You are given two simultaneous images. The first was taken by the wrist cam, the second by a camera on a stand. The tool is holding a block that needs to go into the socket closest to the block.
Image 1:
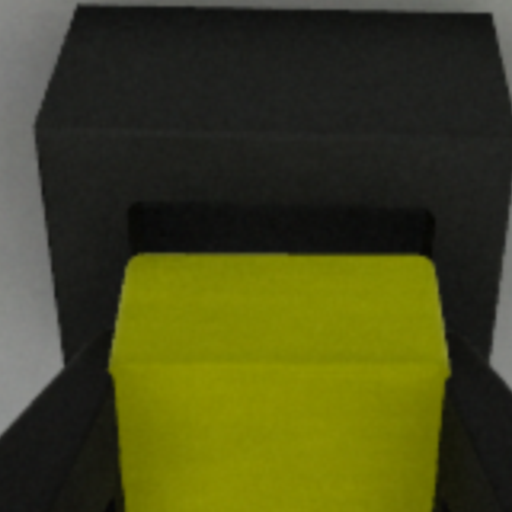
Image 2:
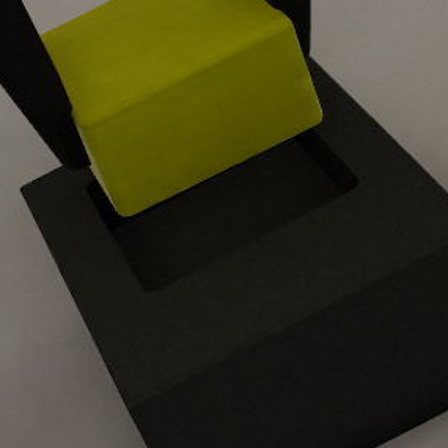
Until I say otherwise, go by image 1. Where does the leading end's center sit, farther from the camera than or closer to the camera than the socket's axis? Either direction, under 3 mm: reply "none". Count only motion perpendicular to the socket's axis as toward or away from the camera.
none
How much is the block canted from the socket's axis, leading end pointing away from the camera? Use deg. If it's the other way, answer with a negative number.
+1
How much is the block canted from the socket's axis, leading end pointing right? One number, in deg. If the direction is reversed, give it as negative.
-2
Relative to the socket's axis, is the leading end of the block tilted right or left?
left
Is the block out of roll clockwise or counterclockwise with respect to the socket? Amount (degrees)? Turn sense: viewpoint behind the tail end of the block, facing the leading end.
0 degrees
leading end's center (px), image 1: (280, 363)
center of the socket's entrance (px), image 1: (280, 319)
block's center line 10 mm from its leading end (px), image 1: (279, 444)
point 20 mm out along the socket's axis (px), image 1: (272, 477)
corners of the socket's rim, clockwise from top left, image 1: (125, 200), (436, 208), (417, 424), (143, 417)
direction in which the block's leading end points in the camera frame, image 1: [0.00, -0.51, 0.86]
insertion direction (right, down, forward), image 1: [0.03, -0.53, 0.85]
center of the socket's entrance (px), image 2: (214, 184)
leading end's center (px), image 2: (189, 126)
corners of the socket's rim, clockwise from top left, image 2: (83, 185), (274, 86), (363, 184), (146, 296)
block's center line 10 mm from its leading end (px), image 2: (164, 62)
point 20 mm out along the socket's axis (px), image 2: (161, 61)
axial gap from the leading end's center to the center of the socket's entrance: 8 mm
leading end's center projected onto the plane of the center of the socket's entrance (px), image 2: (210, 176)
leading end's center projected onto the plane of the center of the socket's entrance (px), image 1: (283, 303)
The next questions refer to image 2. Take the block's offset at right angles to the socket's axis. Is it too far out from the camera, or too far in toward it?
Too far out from the camera, 2 mm.
